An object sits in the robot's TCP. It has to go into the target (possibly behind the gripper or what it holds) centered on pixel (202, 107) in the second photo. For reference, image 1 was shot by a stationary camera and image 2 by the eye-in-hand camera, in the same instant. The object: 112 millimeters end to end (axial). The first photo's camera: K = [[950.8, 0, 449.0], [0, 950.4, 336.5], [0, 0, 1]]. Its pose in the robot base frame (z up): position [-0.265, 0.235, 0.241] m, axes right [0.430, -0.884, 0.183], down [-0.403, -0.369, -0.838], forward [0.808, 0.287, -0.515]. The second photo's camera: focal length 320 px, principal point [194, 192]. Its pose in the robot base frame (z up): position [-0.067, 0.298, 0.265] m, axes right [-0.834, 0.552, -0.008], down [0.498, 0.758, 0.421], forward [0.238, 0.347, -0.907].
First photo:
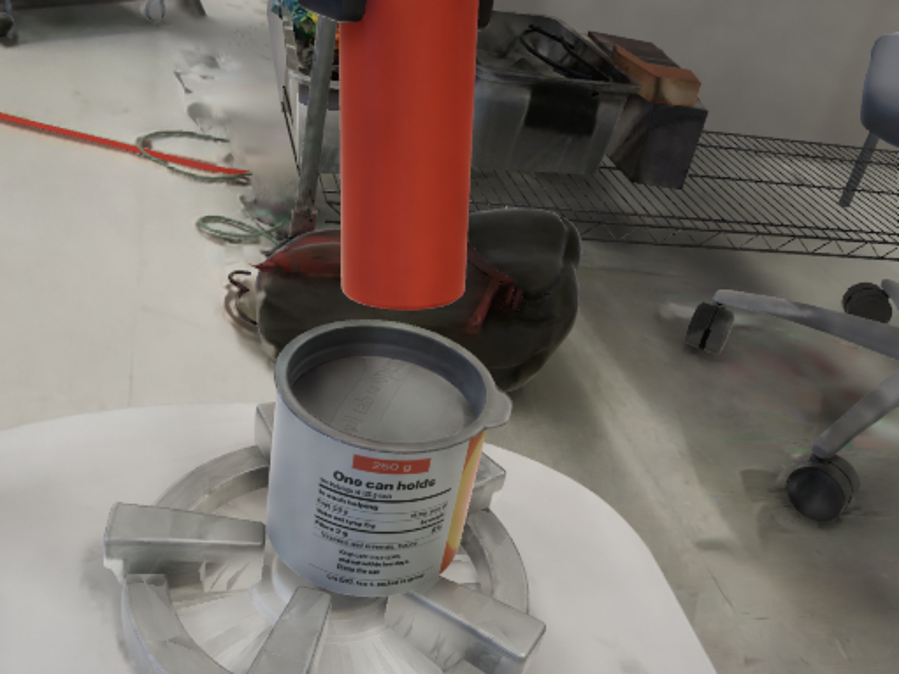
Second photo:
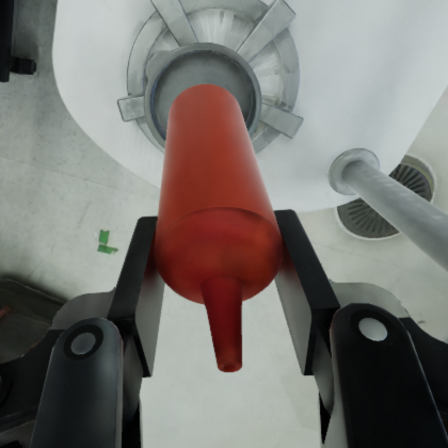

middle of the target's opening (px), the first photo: [387, 380]
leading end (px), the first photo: [403, 291]
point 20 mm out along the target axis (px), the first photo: [398, 322]
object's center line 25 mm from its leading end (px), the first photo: [405, 203]
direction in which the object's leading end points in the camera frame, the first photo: [-0.04, 0.94, 0.35]
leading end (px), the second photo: [204, 118]
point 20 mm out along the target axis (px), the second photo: [203, 114]
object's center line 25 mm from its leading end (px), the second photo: [207, 145]
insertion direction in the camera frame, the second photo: [0.01, -0.42, 0.91]
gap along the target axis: 30.3 mm
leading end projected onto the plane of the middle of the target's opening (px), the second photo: [203, 106]
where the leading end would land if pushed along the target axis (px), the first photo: [387, 380]
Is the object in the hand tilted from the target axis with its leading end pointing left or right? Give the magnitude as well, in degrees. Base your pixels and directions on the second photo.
2° left
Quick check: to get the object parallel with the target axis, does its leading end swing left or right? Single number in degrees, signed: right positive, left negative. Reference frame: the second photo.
2
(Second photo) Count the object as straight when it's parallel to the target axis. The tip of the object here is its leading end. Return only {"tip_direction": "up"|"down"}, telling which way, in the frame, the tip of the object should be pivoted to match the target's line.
{"tip_direction": "down"}
